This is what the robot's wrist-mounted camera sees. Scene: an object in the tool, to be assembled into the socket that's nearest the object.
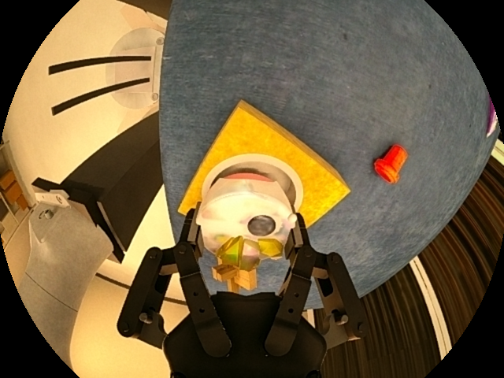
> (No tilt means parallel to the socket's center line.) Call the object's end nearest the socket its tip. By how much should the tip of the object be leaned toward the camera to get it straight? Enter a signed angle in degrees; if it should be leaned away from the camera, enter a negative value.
4°
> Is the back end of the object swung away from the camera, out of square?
No
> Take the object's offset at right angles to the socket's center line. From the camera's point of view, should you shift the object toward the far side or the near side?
The near side
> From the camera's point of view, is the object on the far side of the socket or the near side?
The far side
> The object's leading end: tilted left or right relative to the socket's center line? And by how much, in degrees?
Left, 1 deg
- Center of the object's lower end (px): (245, 208)
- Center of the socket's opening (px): (252, 200)
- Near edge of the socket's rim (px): (253, 161)
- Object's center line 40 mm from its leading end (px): (245, 247)
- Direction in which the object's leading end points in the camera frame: [-0.03, -0.55, 0.83]
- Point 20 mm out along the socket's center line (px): (252, 218)
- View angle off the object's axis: 40 deg
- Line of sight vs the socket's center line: 41 deg
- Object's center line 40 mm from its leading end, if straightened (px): (244, 250)
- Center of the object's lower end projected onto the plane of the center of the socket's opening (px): (245, 205)
